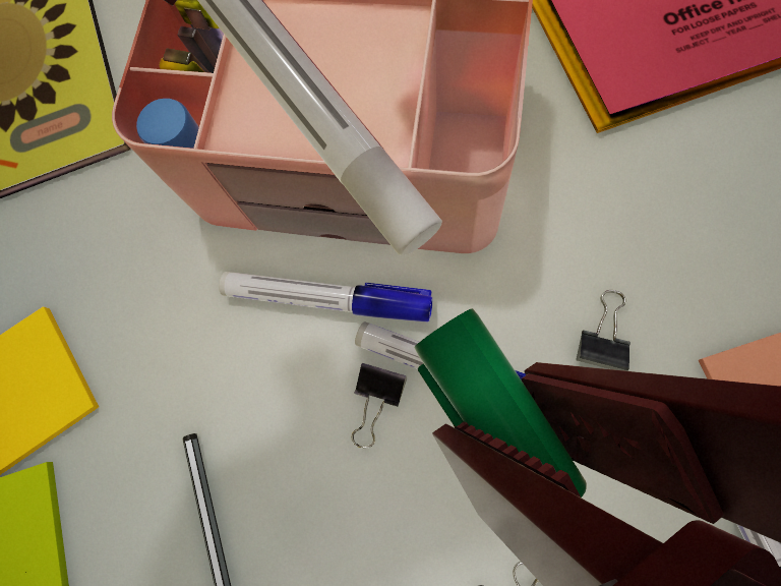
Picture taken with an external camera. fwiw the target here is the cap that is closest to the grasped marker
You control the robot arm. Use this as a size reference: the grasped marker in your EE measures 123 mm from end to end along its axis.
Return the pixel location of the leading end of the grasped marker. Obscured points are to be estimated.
(421, 239)

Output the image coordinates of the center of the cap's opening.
(443, 328)

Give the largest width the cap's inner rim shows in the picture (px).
64

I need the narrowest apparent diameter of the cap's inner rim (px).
5

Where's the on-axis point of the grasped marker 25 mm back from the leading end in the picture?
(360, 163)

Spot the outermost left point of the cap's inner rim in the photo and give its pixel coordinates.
(416, 346)

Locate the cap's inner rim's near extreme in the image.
(441, 326)

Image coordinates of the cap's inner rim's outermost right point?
(470, 310)

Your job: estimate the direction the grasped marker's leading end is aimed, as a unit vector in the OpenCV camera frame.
[0.60, 0.78, -0.17]

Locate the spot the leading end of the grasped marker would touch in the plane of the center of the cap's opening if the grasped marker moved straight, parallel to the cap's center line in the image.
(471, 312)

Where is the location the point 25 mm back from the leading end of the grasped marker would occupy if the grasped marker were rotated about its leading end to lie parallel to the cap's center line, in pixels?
(366, 159)

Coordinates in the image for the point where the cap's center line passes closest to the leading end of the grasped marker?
(392, 252)

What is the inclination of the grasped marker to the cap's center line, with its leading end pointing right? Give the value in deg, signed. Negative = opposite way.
4

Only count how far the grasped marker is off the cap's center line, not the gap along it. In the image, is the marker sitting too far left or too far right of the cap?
Right

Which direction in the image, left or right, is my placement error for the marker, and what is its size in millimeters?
Right, 7.4 mm

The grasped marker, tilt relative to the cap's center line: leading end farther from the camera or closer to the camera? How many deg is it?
1° farther

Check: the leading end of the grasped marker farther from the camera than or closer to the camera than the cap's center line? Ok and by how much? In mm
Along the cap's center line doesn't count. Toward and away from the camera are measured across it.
Can't tell exactly from this view: probably between 4.0 mm farther and 15.0 mm farther. I'd look again from closer, or from another side.
